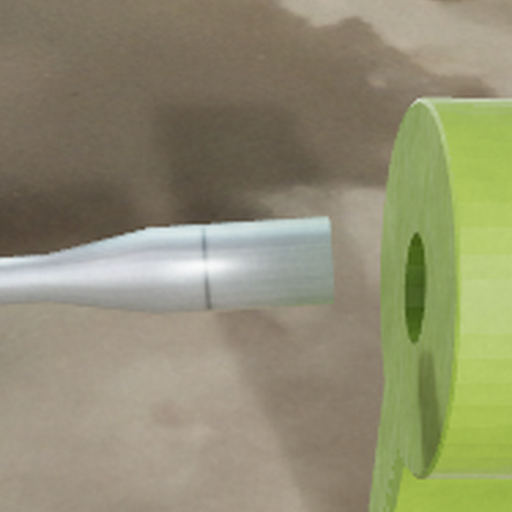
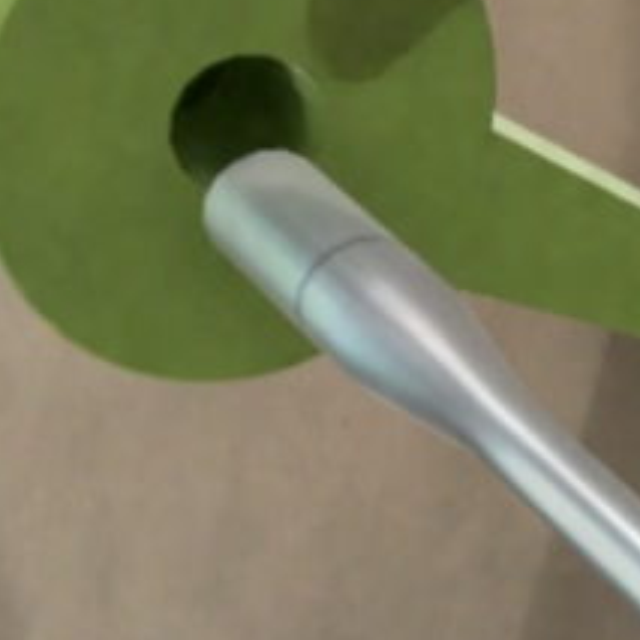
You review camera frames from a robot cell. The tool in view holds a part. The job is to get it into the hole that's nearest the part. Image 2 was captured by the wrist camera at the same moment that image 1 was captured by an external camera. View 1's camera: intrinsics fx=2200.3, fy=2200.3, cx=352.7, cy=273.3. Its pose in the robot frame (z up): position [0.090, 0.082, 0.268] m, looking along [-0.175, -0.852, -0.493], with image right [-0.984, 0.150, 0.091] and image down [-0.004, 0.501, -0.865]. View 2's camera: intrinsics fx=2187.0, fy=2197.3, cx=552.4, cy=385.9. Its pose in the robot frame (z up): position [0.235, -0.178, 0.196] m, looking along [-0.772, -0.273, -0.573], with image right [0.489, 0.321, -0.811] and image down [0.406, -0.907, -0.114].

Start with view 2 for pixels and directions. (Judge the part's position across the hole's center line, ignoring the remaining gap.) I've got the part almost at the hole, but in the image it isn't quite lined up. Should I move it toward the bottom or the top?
top
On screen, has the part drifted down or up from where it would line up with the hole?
Down
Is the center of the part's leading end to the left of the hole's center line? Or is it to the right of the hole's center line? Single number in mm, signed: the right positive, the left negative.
-4
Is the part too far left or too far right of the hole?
left
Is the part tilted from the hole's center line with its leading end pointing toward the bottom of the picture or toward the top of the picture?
Up
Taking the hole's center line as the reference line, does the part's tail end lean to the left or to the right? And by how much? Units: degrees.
Right, 6°
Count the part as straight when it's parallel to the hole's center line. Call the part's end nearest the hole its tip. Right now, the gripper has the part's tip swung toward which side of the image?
Left
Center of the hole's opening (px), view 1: (415, 288)
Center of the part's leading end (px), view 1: (332, 260)
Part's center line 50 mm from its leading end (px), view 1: (35, 285)
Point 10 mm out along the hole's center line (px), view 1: (356, 288)
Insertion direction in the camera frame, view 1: [0.98, 0.00, 0.18]
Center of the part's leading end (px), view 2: (263, 204)
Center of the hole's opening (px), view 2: (249, 127)
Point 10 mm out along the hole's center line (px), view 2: (284, 156)
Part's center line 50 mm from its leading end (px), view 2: (525, 441)
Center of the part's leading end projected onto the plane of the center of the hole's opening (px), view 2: (217, 163)
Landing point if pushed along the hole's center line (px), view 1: (411, 260)
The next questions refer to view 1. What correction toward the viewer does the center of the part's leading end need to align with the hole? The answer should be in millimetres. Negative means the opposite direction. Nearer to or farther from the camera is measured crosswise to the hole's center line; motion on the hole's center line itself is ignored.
+3
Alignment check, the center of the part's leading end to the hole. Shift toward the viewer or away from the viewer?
Toward
